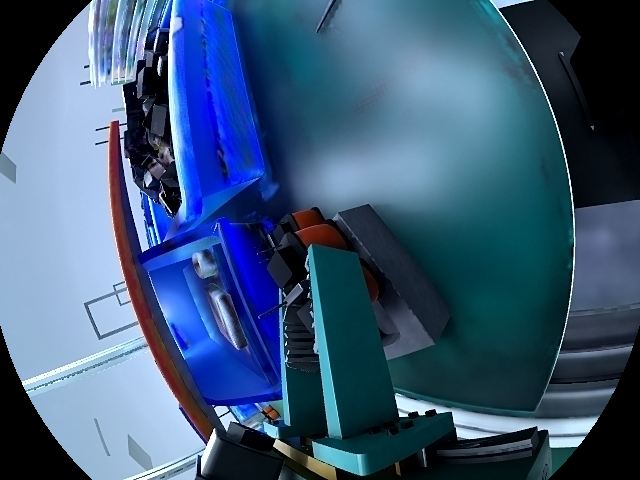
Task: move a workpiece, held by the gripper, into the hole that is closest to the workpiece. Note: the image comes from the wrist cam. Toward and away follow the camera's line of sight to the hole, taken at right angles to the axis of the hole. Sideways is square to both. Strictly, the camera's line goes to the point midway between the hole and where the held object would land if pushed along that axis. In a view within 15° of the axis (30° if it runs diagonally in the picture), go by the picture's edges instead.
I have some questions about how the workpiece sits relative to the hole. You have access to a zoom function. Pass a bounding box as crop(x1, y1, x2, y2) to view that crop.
crop(180, 70, 460, 350)
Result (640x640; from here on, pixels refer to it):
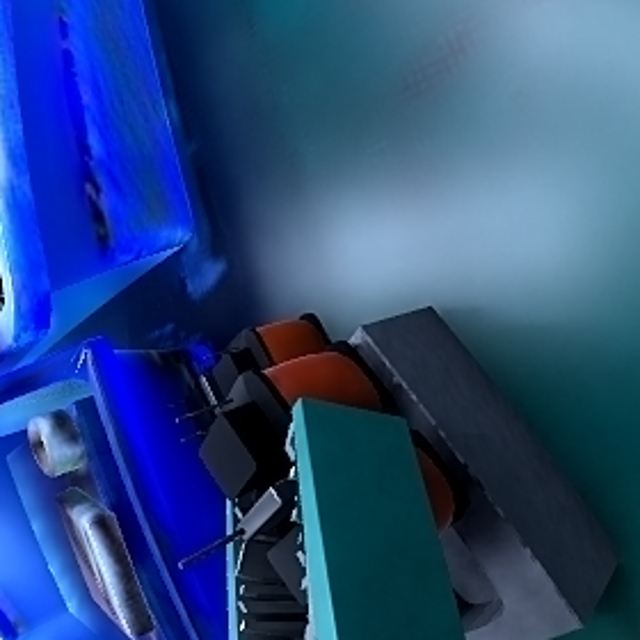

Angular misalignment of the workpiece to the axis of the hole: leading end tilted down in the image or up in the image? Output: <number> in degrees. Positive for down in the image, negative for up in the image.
-0.8

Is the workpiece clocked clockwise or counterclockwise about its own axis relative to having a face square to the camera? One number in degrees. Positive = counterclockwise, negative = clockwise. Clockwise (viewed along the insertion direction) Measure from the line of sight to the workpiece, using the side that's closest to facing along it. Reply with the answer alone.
9.4

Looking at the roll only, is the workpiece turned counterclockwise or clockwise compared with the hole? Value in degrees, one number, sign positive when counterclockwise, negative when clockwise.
0.4
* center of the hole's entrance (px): (417, 552)
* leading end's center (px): (376, 447)
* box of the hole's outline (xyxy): [341, 455, 502, 635]
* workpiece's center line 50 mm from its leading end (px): (215, 538)
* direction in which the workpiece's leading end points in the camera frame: [0.69, -0.28, 0.67]

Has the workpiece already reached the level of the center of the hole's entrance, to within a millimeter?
no
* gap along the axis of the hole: 4.9 mm
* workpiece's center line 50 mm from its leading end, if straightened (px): (213, 535)
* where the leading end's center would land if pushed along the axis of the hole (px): (388, 440)
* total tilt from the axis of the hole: 0.8°
